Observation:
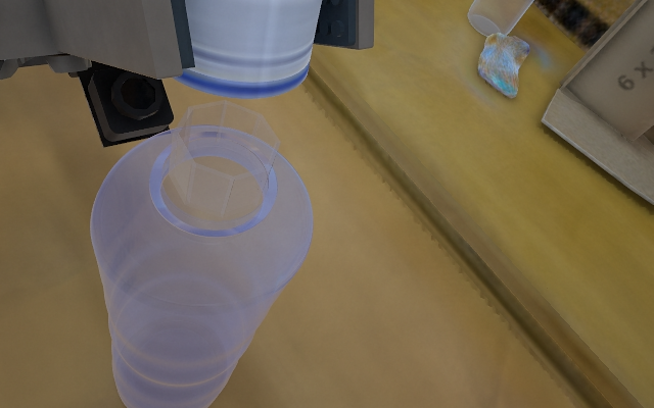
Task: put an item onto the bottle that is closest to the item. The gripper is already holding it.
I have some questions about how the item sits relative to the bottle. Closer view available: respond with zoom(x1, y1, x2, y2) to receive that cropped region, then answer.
zoom(40, 0, 360, 320)
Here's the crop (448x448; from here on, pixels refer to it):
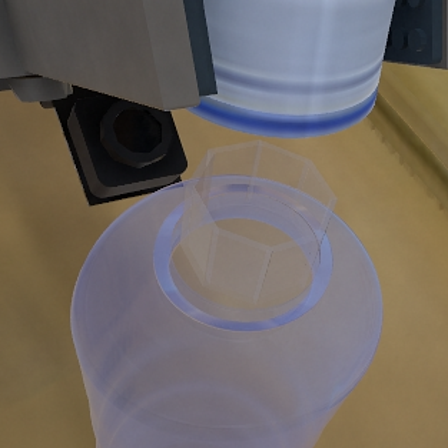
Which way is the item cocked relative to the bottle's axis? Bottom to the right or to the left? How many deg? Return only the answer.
Right, 6 degrees
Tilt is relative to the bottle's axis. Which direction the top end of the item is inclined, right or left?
It is inclined to the left.
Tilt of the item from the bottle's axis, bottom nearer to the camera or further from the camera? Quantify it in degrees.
Nearer, 8 degrees
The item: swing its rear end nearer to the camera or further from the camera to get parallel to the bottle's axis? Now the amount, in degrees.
Nearer, 8 degrees
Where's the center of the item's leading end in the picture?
(269, 76)
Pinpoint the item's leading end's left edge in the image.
(156, 54)
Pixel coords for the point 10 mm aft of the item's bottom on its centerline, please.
(274, 14)
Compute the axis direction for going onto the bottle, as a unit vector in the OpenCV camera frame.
[-0.33, 0.55, 0.77]
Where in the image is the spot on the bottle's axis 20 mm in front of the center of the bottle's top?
(285, 112)
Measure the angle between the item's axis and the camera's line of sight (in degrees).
61 degrees
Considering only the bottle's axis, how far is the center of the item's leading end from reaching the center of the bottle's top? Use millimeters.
26.1 mm
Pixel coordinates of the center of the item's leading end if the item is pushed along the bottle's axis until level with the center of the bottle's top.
(245, 188)
